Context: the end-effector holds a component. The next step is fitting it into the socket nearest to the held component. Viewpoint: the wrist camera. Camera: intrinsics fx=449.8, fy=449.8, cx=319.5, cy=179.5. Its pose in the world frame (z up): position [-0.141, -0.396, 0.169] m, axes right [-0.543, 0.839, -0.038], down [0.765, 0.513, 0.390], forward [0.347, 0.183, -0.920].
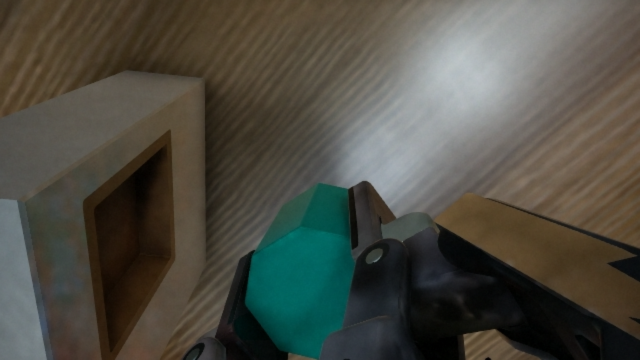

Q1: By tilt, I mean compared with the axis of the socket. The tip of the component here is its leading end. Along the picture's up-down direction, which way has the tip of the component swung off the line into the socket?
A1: Upward
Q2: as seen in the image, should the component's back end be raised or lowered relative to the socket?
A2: it should be raised.
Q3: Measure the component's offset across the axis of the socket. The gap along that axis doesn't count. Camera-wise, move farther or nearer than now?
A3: Nearer
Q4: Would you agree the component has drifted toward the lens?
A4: No
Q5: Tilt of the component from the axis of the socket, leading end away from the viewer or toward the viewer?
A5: Away
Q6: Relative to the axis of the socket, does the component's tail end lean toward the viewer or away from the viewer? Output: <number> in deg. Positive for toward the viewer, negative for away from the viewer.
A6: +2
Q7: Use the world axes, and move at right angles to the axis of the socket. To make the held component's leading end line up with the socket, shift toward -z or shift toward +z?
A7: +z
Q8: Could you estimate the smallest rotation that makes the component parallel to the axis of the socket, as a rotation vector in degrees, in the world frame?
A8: [-5, -3, 4]
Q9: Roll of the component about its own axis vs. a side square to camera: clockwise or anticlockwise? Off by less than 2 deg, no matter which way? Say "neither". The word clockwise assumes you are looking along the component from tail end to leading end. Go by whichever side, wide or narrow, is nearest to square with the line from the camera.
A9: Anticlockwise
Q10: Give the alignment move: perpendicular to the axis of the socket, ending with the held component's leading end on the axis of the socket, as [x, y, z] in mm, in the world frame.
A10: [-7.2, -3.7, 12.9]
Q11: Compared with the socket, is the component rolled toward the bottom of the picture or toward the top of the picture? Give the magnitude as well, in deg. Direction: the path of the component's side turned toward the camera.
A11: Up, 6 deg
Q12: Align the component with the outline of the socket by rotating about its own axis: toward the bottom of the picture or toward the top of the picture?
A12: Down
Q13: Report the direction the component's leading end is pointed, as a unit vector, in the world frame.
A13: [0.39, -0.92, -0.10]
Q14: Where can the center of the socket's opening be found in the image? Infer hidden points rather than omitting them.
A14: x=141, y=238
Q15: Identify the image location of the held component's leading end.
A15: x=265, y=250
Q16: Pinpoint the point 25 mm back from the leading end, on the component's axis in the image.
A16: x=345, y=268
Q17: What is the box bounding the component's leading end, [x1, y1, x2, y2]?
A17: [242, 201, 282, 312]
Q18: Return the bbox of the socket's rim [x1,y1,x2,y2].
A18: [93, 143, 171, 354]
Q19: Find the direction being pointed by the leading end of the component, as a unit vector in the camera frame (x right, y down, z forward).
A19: [-0.98, -0.21, 0.06]
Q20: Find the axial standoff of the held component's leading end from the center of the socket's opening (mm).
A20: 32 mm
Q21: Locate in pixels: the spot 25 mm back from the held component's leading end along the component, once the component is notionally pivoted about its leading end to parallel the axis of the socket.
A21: x=346, y=258
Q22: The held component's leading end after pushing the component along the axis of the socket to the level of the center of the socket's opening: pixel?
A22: x=160, y=239
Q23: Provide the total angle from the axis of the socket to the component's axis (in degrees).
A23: 7 deg
